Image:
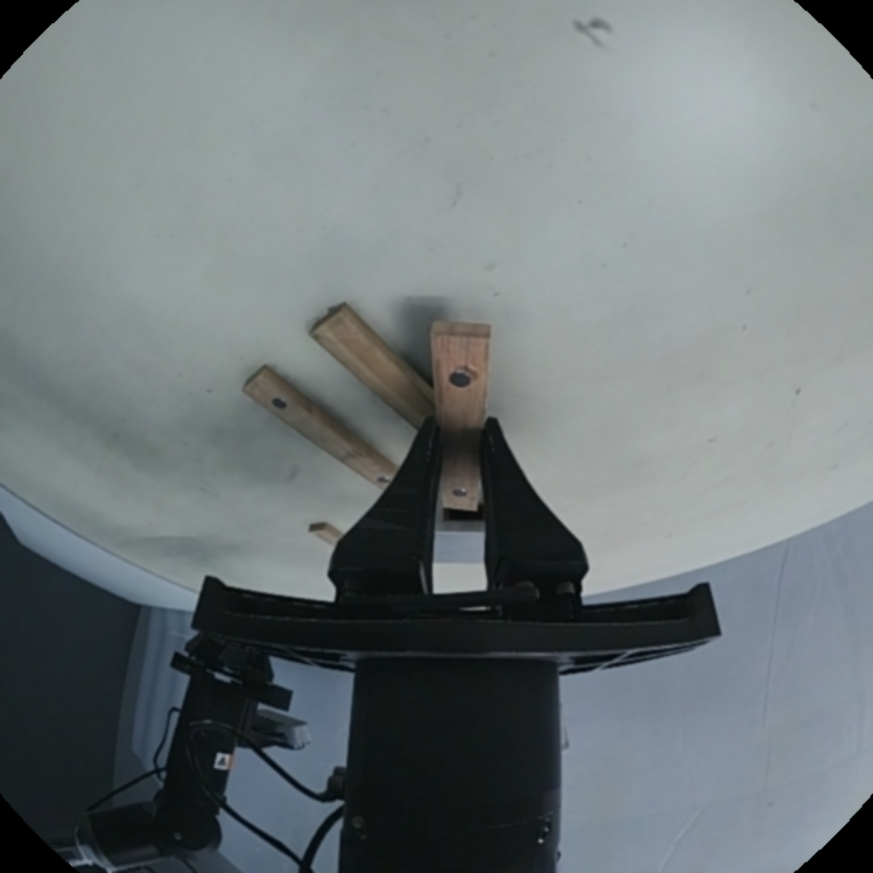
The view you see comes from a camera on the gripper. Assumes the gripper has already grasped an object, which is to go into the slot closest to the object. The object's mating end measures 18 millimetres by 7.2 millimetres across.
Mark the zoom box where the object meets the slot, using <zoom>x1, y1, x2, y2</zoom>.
<zoom>410, 420, 550, 560</zoom>
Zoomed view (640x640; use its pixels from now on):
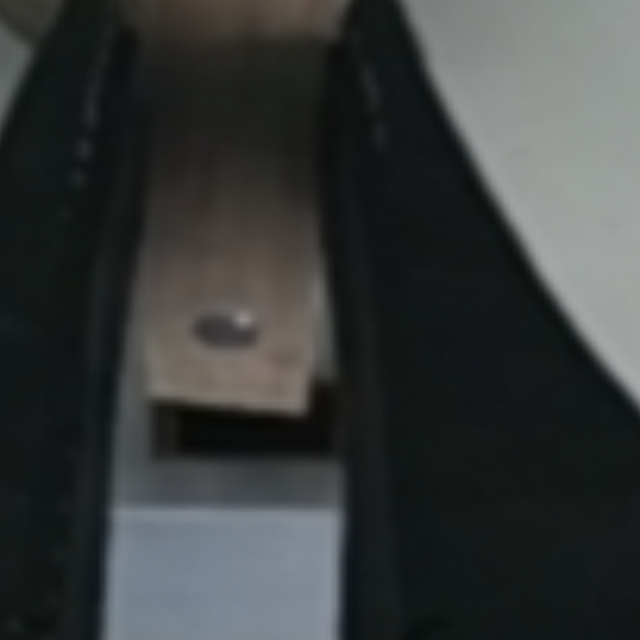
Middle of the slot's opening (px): (257,420)
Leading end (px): (229,378)
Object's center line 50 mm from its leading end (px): (229,117)
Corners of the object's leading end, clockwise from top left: (155,341), (311,358), (304,414), (145,397)
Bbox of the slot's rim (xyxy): [170, 385, 343, 455]
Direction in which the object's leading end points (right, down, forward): [0.05, 0.61, 0.79]
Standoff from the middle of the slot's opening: 6.7 mm
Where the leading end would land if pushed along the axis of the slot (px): (228,404)

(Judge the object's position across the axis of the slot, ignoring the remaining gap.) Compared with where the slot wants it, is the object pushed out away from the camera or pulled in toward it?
Pushed out

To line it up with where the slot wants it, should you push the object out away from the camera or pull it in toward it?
Pull in

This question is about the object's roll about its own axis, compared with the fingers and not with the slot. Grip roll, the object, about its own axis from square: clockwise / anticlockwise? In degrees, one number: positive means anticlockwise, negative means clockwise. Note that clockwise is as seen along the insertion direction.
-7

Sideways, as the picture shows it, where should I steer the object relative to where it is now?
Further right

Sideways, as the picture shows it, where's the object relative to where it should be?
Too far left

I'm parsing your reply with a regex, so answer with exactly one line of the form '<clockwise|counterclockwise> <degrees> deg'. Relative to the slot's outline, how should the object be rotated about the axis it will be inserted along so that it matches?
counterclockwise 7 deg

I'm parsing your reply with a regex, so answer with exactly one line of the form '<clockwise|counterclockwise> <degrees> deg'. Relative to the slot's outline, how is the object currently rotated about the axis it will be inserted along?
clockwise 7 deg

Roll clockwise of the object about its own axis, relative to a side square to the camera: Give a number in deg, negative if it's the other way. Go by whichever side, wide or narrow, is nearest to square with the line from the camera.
7
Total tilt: 0°
